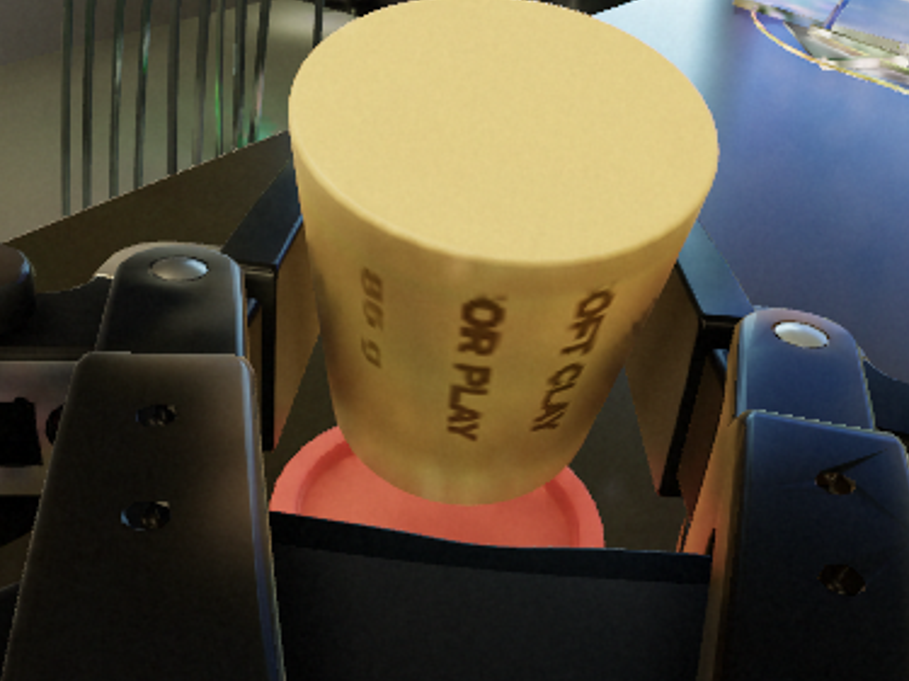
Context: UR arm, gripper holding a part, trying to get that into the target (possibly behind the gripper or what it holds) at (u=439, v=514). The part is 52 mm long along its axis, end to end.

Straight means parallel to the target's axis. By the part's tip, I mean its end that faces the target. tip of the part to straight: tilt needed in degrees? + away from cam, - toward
-16.8°

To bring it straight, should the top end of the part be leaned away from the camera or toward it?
Lean it 16.8 degrees away from the camera.
